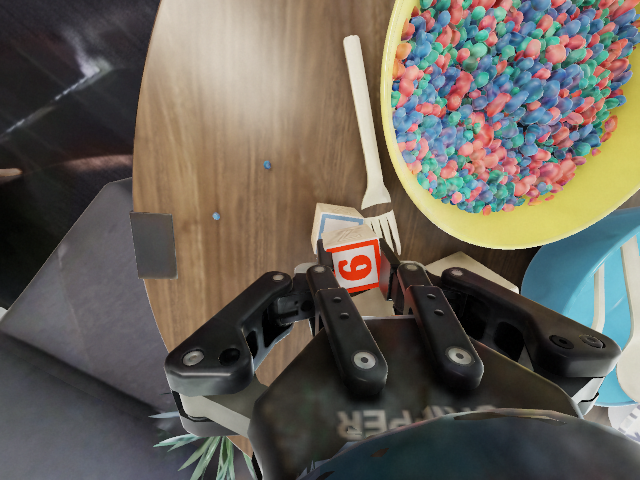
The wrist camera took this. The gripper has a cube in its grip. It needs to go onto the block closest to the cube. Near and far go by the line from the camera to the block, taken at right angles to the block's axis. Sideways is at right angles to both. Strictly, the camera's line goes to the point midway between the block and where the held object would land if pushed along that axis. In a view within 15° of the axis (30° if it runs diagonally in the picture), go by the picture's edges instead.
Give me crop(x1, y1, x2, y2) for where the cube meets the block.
crop(280, 180, 390, 290)
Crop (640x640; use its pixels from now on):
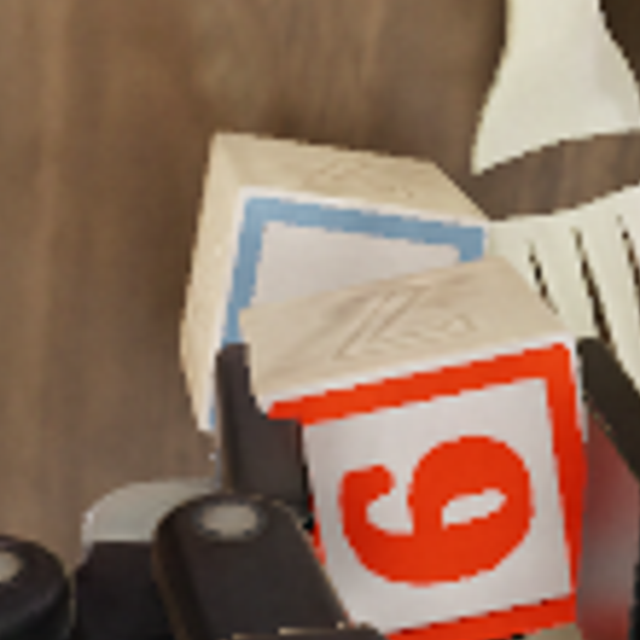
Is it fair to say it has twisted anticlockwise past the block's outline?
Yes
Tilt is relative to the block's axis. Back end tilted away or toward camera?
toward
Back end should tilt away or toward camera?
away
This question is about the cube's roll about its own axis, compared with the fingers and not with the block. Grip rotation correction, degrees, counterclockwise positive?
-11°
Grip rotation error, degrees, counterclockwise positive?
+11°
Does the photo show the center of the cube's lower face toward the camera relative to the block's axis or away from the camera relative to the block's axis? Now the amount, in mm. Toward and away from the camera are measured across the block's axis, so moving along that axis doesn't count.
7.5 mm away
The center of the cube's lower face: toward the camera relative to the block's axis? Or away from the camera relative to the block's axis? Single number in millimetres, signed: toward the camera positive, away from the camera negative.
-7.5
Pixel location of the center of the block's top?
[346, 331]
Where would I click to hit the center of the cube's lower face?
[392, 406]
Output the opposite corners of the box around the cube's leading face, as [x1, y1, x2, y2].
[233, 251, 542, 553]
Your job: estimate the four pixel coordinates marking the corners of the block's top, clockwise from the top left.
[245, 194], [491, 227], [439, 458], [204, 432]
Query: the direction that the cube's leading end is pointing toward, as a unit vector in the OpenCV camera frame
[-0.06, -0.30, 0.95]
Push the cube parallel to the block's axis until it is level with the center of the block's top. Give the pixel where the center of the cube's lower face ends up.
[378, 382]
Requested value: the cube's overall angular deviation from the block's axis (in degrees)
4
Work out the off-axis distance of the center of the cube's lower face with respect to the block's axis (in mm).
7.5
